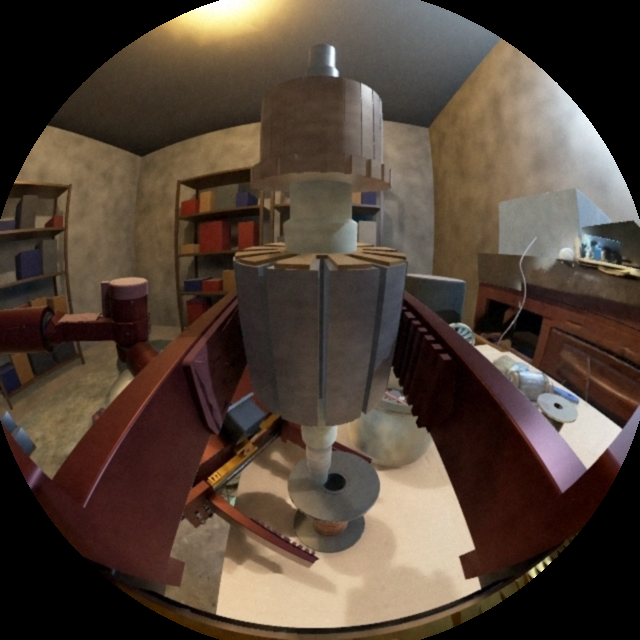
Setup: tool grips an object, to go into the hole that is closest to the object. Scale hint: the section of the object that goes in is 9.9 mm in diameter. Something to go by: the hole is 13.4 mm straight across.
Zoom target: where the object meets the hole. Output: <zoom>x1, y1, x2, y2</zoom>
<zoom>270, 430, 370, 530</zoom>
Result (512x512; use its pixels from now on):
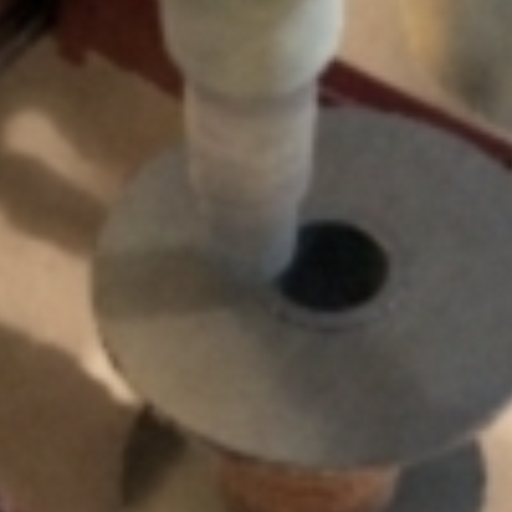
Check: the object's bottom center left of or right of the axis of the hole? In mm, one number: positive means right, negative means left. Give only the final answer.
-9
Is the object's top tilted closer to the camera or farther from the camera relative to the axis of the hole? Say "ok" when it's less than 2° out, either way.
closer
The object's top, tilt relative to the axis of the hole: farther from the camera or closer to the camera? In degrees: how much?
closer, 10°
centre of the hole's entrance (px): (329, 265)
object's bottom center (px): (249, 248)
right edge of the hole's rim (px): (388, 266)
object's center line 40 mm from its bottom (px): (251, 58)
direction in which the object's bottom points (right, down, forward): [-0.01, 0.91, 0.42]
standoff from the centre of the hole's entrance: 6 mm
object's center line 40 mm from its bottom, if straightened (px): (255, 4)
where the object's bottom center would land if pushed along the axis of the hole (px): (248, 274)
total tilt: 10°
